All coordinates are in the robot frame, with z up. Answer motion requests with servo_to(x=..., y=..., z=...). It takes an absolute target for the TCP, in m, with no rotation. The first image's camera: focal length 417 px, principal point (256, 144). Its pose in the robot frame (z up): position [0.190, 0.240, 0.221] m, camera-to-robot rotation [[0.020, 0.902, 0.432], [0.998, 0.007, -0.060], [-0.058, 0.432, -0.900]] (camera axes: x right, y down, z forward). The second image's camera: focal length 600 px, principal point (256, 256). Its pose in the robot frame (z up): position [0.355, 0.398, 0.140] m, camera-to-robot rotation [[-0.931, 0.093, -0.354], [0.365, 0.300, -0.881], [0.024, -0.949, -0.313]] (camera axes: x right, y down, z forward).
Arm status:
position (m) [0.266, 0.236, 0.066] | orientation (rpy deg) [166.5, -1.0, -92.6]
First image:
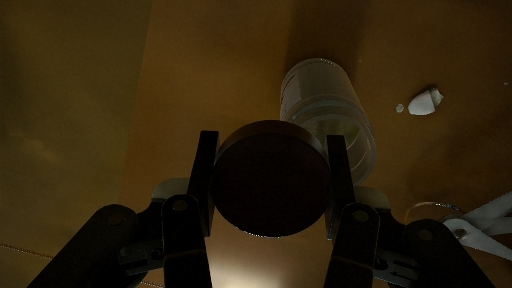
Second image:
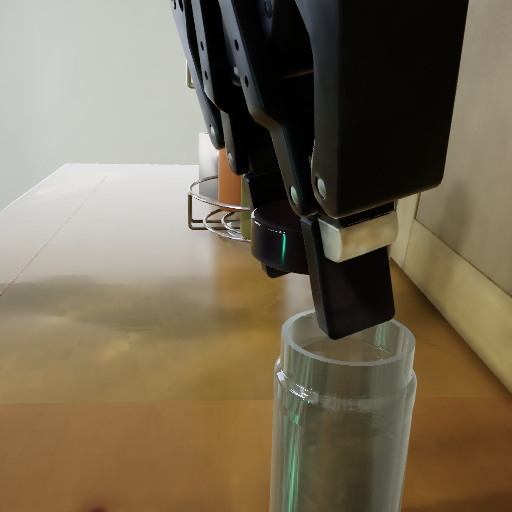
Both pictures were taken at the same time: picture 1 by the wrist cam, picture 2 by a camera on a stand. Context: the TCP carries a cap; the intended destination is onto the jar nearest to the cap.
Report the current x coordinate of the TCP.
0.266 m

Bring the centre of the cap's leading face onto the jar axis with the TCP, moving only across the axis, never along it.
servo_to(x=0.268, y=0.260, z=0.066)

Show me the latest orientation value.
[166.5, -1.0, -92.6]
